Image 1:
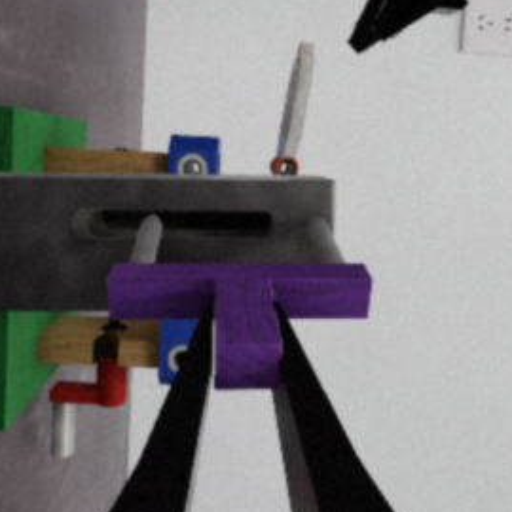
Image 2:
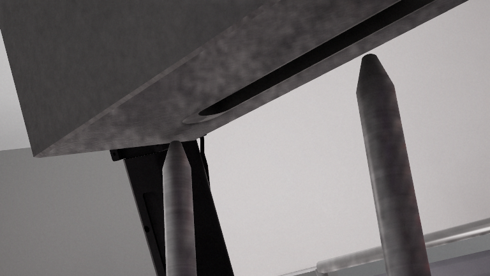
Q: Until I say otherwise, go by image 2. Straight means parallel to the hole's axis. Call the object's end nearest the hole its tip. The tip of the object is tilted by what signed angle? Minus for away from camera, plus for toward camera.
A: -12°

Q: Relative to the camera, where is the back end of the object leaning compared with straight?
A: Toward the camera

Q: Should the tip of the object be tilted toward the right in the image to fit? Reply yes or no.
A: no

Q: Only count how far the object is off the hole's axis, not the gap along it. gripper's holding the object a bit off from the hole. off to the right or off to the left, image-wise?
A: to the left

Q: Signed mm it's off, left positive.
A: 14.7 mm

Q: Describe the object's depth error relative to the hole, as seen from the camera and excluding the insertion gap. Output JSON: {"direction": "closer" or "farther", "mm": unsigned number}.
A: {"direction": "farther", "mm": 12.4}

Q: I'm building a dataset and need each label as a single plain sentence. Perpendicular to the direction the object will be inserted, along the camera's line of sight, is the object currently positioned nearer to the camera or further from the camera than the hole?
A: It is positioned further from the camera.
